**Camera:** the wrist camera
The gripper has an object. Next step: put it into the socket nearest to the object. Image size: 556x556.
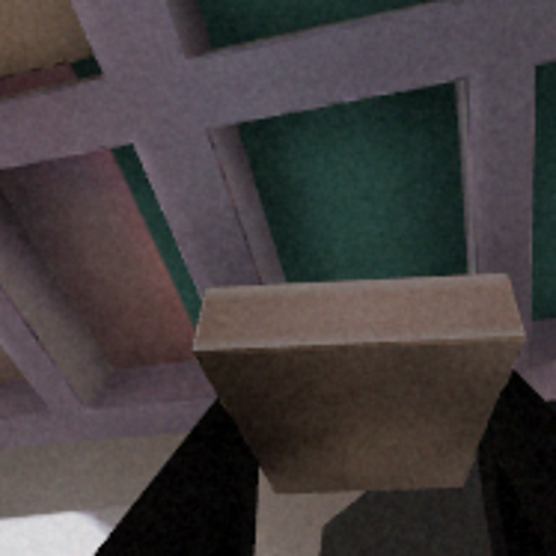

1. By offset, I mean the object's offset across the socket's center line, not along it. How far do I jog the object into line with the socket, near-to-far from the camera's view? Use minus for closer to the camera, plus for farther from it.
-11 mm
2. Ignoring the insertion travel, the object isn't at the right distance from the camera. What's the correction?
Bring it closer to the camera.
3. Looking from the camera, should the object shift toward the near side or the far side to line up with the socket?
Near side
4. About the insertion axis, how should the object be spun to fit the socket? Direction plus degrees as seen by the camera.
CCW 8°
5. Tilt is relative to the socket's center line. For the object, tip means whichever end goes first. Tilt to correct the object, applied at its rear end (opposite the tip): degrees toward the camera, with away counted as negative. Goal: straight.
18°
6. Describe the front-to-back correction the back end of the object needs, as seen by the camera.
Leaning toward the camera
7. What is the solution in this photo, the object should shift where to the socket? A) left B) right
A
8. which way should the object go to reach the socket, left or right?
left
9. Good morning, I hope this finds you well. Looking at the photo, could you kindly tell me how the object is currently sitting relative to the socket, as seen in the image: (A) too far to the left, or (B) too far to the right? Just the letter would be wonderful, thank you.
B
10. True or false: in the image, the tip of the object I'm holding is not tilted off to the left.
False
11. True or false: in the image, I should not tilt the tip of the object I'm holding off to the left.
True
